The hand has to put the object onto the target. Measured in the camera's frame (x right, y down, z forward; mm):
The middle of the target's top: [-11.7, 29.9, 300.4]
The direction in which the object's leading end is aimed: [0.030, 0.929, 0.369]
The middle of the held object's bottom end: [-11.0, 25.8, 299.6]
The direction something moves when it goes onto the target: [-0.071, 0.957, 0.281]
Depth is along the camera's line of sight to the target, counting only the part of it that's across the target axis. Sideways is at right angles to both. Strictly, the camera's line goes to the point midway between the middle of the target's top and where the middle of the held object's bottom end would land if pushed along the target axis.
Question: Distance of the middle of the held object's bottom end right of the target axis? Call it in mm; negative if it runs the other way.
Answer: 0.4

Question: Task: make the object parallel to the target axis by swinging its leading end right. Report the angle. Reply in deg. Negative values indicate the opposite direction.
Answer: -6

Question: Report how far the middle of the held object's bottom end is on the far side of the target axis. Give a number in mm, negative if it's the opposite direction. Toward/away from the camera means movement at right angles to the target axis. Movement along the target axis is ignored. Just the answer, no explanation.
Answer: 0.4

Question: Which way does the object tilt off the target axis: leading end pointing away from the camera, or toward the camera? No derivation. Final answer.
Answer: away
